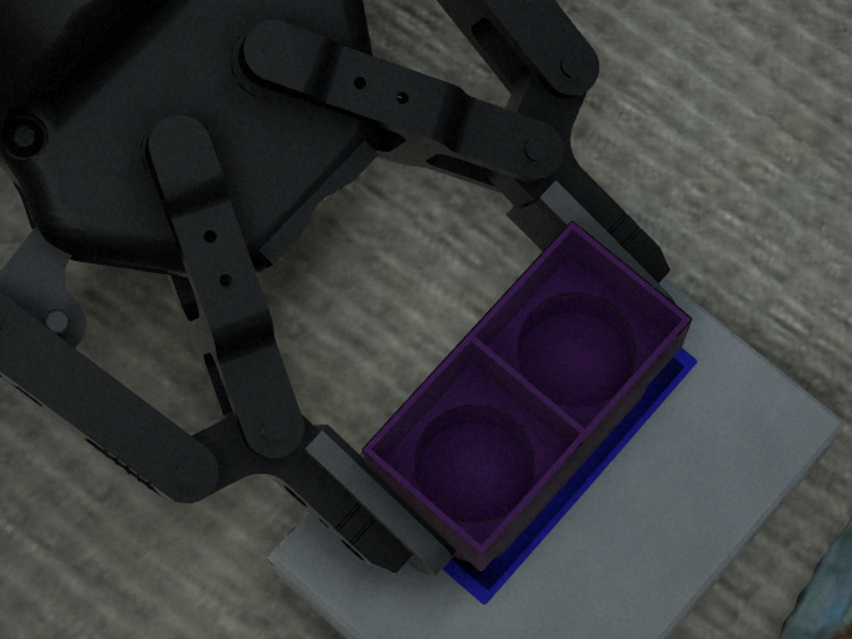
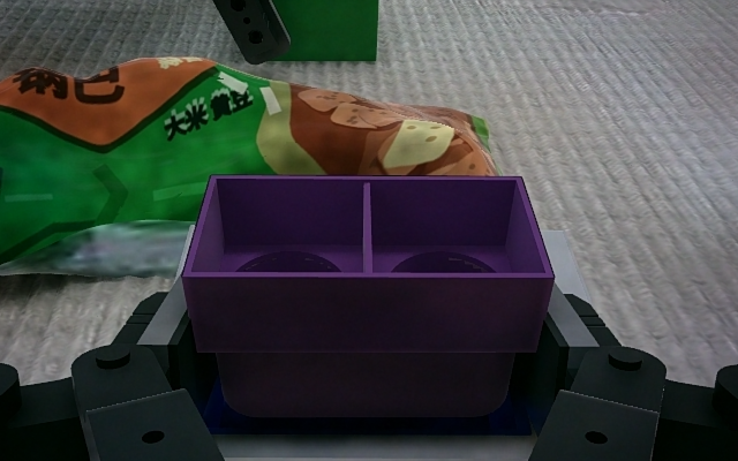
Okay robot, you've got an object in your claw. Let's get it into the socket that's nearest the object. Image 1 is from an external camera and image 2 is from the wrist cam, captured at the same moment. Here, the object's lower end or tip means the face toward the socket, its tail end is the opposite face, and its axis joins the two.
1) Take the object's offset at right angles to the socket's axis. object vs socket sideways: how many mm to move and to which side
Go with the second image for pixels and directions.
1.6 mm, left
